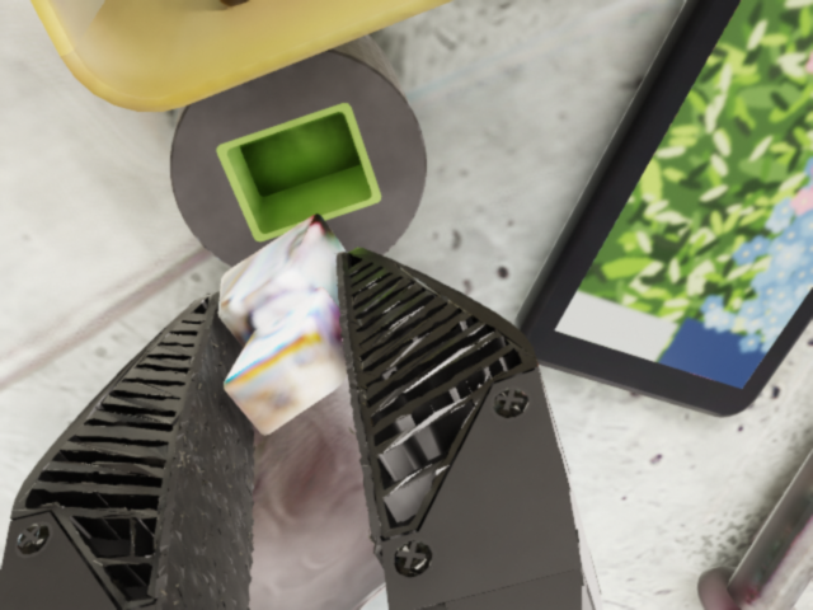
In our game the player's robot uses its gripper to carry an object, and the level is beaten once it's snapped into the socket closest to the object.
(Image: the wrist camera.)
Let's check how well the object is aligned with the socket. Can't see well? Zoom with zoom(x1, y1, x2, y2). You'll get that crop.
zoom(70, 0, 490, 420)
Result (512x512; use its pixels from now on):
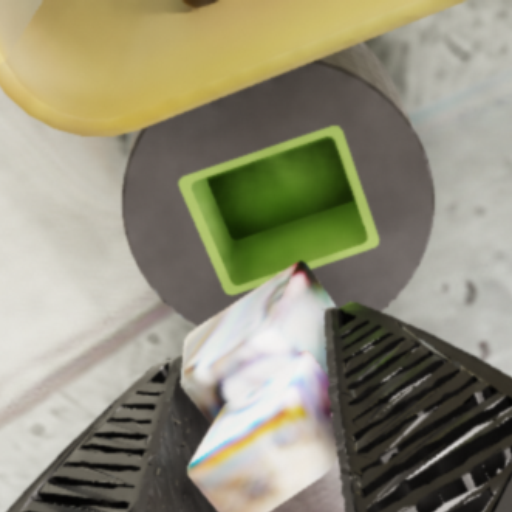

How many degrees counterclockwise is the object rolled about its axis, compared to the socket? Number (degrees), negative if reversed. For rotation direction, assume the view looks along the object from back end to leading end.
13.8

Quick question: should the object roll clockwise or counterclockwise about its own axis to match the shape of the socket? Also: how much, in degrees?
13.8° clockwise

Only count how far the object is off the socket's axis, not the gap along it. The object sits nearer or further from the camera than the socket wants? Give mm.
Further, 12 mm.

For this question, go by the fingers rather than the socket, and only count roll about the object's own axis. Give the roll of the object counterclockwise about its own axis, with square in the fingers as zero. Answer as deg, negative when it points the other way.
13.6

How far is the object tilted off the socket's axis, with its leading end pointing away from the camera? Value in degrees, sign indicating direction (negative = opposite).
7.2

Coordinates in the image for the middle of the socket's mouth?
x=281, y=213

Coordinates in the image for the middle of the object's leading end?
x=275, y=339

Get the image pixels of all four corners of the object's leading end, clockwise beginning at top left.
x=183, y=334, x=302, y=256, x=364, y=345, x=249, y=419

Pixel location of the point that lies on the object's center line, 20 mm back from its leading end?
x=282, y=390

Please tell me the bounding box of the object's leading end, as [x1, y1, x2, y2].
[183, 256, 364, 419]

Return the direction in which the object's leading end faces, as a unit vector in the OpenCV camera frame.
[-0.16, -0.38, 0.91]

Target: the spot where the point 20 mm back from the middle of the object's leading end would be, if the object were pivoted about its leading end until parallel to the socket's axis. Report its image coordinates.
x=280, y=406

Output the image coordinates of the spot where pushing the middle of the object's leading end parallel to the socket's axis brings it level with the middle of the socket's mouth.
x=270, y=280

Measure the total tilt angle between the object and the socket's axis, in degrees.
7.4
